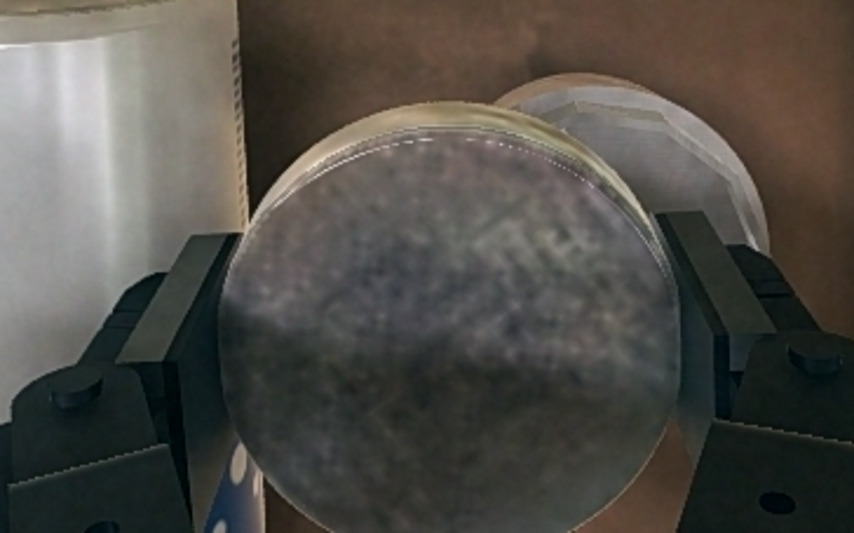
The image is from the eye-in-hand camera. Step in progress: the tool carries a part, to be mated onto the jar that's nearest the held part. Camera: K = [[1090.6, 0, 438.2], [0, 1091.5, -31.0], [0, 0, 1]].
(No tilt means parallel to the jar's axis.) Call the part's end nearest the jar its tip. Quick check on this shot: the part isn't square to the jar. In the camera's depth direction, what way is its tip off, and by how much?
Toward the camera, 3.9°
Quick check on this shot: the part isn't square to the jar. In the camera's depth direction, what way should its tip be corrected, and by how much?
Away from the camera, 3.9°
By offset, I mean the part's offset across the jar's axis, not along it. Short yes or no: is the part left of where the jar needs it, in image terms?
Yes
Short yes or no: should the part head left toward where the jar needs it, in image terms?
No
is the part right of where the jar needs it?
no
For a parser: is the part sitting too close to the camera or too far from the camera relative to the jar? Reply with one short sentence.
It is too close to the camera.
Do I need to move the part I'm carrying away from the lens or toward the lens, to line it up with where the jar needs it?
I need to move it away from the lens.
